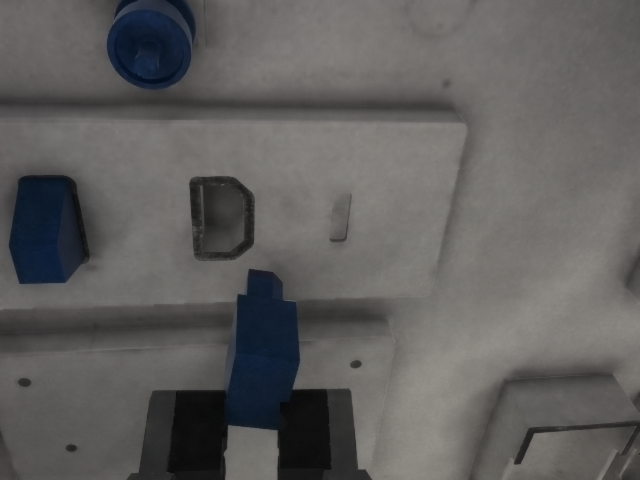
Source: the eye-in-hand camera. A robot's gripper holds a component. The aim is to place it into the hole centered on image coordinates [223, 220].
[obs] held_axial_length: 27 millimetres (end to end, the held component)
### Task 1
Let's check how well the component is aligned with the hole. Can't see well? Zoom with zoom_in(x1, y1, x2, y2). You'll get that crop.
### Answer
zoom_in(130, 110, 460, 440)
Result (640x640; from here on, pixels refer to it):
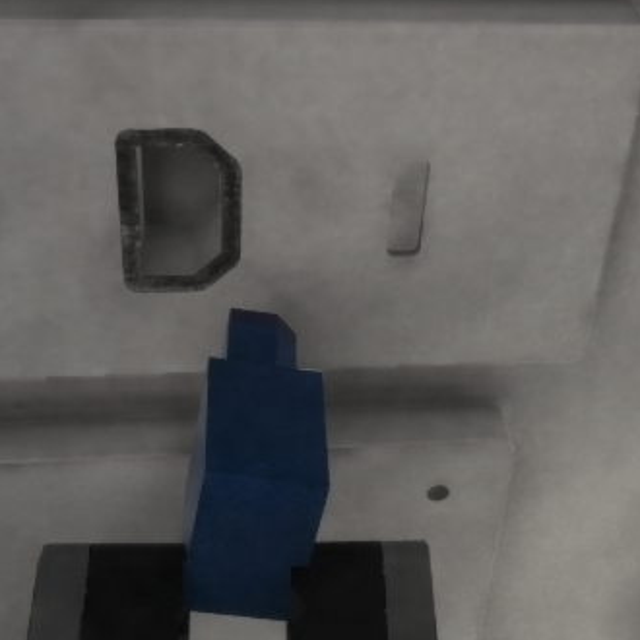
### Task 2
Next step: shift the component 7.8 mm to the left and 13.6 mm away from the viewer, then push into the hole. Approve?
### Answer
No. That move goes the wrong way. Swing the component's rear end 5° to the right, pivoting on its leading end. Move the component 7.8 mm to the left and 13.6 mm toward the viewer. Then push it straight in.
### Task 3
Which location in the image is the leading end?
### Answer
(253, 369)
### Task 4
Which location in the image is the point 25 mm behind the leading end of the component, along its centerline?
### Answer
(244, 534)
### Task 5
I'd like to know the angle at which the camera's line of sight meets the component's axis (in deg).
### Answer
42°
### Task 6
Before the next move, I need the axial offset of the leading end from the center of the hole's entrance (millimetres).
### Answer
13.2 mm
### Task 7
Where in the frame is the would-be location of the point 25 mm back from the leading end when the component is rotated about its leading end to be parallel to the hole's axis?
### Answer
(266, 532)
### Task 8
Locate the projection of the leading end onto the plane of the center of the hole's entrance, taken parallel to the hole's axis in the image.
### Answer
(247, 300)
